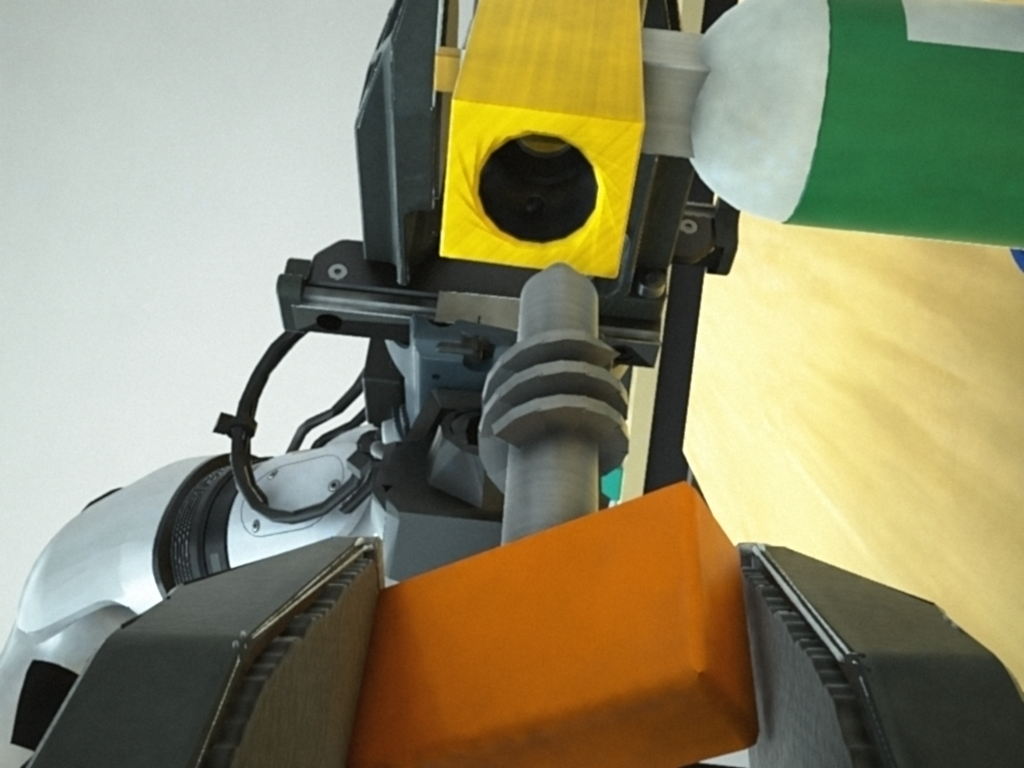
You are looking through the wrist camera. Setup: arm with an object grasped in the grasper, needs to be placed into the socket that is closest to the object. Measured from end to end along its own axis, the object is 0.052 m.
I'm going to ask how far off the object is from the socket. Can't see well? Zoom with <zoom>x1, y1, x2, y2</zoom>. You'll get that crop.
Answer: <zoom>320, 0, 890, 570</zoom>
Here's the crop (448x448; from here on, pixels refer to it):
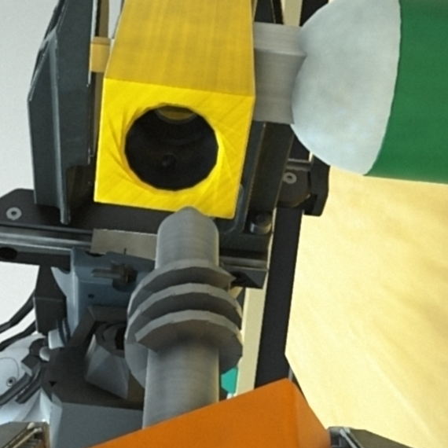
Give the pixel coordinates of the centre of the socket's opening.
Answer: [170, 151]
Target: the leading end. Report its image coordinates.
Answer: [188, 213]
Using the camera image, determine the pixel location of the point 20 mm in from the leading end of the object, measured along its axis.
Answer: [184, 327]
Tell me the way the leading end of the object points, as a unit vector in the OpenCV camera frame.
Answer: [0.05, -0.66, 0.75]
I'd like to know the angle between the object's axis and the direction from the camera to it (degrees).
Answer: 36
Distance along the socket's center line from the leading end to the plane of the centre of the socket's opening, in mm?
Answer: 19 mm
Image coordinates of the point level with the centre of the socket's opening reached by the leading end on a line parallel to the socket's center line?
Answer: [192, 140]
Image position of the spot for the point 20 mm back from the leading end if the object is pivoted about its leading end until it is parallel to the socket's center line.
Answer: [183, 315]
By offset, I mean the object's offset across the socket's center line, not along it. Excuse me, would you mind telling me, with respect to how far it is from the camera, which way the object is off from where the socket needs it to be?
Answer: Too near the camera
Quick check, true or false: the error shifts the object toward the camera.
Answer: True
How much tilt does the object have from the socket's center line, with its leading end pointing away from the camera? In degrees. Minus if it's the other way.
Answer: -4
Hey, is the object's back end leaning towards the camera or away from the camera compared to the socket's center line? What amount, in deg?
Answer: 4° away
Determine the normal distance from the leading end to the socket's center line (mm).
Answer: 3
